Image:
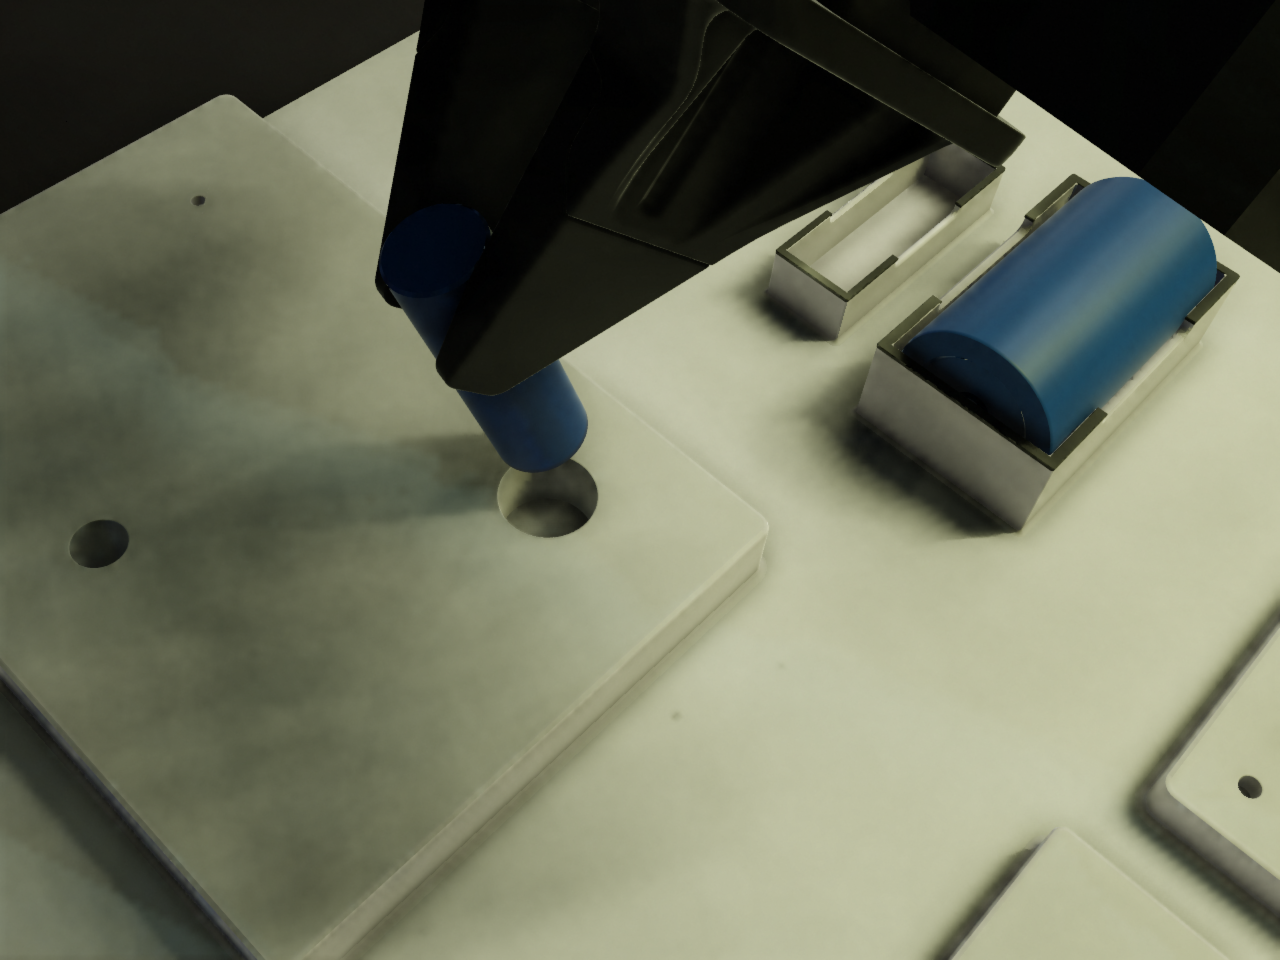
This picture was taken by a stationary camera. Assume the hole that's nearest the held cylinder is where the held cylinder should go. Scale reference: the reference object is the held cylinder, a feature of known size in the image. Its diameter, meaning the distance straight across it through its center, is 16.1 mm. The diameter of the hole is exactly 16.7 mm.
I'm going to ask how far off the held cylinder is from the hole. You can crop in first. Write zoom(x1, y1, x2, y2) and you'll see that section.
zoom(300, 70, 830, 600)
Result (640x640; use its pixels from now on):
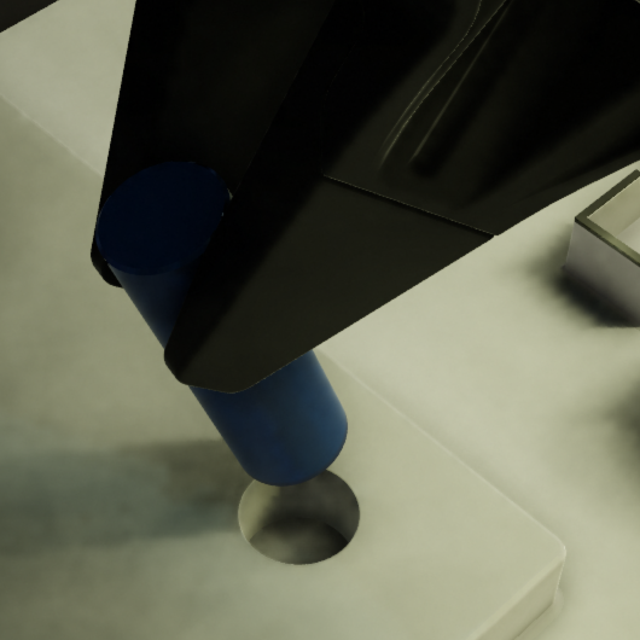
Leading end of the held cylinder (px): (292, 436)
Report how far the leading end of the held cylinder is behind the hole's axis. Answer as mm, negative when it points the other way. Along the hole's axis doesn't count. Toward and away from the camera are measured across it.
6.1
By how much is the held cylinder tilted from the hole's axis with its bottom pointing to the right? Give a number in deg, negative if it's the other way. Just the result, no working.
18
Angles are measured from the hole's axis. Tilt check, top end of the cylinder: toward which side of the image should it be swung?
Right
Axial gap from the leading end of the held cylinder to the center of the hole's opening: 9.6 mm
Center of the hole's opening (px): (299, 512)
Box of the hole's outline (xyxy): [239, 464, 358, 563]
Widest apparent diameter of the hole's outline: 120 px
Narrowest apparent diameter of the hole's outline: 99 px
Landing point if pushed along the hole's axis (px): (292, 476)
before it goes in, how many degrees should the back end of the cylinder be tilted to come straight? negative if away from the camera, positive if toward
-5°
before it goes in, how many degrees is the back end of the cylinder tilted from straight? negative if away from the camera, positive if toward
+5°
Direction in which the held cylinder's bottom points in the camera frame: [0.24, 0.48, 0.84]
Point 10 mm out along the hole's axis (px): (299, 471)
